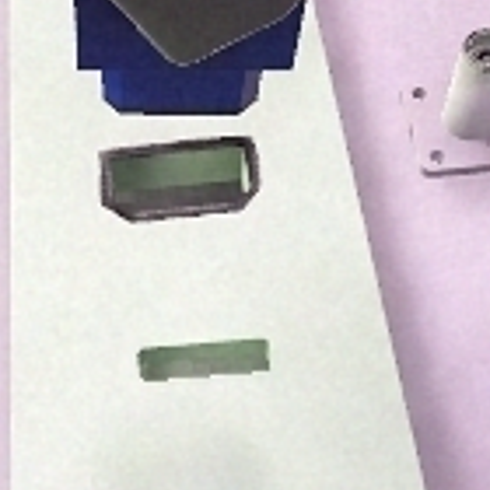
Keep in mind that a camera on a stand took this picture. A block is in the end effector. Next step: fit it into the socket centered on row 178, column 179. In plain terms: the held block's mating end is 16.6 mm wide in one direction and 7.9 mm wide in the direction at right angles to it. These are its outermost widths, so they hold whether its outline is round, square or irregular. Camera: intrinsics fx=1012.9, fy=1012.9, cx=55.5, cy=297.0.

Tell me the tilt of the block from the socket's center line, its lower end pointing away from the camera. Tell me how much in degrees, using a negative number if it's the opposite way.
0

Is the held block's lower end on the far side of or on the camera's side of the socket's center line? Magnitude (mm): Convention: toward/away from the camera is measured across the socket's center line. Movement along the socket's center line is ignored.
14 mm to the camera's side
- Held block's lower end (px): (179, 87)
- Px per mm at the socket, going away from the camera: 5.5
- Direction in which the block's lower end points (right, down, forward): [0.06, 0.52, 0.85]
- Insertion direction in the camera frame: [0.13, 0.51, 0.85]
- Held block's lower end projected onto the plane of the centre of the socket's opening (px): (185, 257)
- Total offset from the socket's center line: 14 mm
